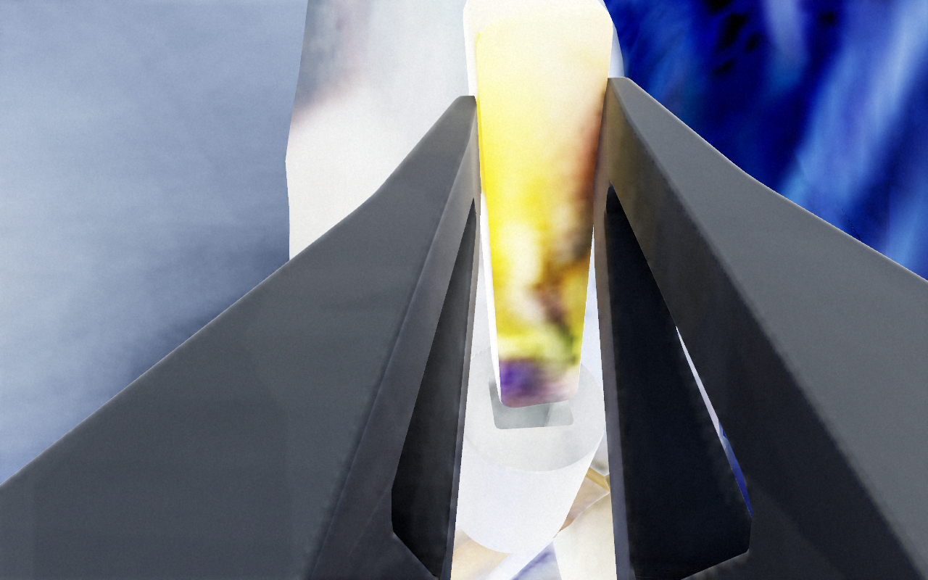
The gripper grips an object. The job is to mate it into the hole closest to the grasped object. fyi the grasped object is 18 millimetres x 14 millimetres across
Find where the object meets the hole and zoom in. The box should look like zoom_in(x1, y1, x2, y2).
zoom_in(350, 170, 760, 580)
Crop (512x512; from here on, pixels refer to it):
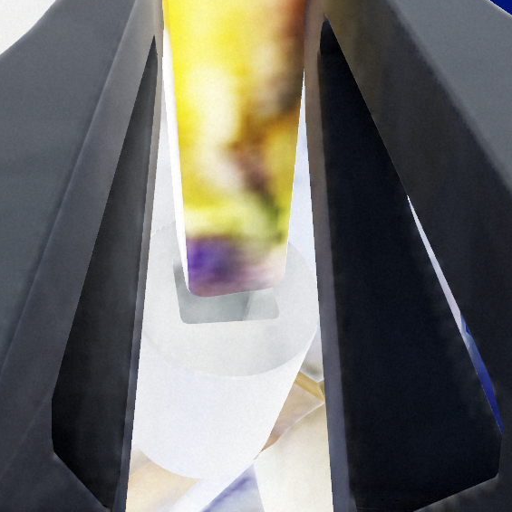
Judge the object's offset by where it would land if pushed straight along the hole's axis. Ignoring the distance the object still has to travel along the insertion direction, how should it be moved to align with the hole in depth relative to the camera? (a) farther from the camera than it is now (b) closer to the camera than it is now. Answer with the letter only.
a
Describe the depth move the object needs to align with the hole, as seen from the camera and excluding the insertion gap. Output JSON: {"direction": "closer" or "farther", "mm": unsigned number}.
{"direction": "farther", "mm": 2.3}
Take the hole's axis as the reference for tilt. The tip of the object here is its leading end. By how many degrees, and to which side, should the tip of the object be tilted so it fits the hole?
8° to the left
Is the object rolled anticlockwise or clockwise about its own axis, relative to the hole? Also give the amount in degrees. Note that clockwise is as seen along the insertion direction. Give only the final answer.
Anticlockwise, 1°
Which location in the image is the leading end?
(229, 265)
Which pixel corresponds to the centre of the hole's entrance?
(224, 287)
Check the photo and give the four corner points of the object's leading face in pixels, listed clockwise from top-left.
(181, 242), (262, 230), (280, 290), (193, 302)
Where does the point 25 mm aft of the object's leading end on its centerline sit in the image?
(229, 176)
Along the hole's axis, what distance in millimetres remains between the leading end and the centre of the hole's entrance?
10.7 mm
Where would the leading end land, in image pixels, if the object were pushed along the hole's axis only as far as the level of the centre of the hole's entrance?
(221, 296)
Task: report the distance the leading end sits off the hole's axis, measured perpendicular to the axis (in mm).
2.3 mm
